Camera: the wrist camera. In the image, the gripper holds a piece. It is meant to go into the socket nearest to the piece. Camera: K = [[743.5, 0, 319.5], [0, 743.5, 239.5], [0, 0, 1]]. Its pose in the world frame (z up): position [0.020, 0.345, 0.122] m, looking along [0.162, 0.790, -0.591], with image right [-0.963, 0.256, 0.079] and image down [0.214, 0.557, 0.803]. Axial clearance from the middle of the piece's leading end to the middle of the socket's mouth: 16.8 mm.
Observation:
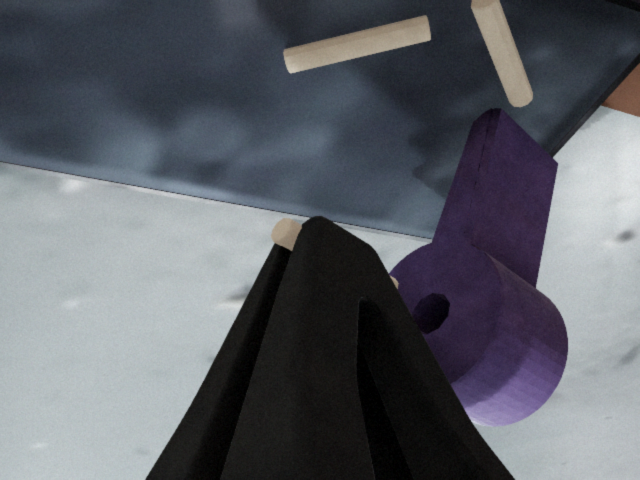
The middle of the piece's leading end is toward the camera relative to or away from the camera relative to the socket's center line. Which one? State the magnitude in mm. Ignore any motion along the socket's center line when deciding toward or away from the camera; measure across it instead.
4 mm toward
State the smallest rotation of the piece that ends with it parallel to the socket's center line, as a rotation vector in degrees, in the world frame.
[0, 0, -1]
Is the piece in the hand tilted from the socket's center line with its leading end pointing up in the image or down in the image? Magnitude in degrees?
1° up
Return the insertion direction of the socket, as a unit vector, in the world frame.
[-0.46, 0.89, 0.00]
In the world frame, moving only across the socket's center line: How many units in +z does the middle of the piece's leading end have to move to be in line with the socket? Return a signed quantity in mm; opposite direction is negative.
-3
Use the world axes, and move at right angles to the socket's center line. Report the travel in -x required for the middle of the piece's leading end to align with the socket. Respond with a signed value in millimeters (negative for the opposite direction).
-2
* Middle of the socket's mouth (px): (429, 313)
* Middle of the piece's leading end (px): (388, 289)
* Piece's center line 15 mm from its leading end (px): (330, 257)
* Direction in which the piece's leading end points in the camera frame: [0.68, 0.39, 0.62]
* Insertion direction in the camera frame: [0.67, 0.39, 0.63]
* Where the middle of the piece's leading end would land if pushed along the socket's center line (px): (443, 320)
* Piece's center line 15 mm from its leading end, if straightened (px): (331, 256)
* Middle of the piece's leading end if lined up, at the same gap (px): (375, 282)
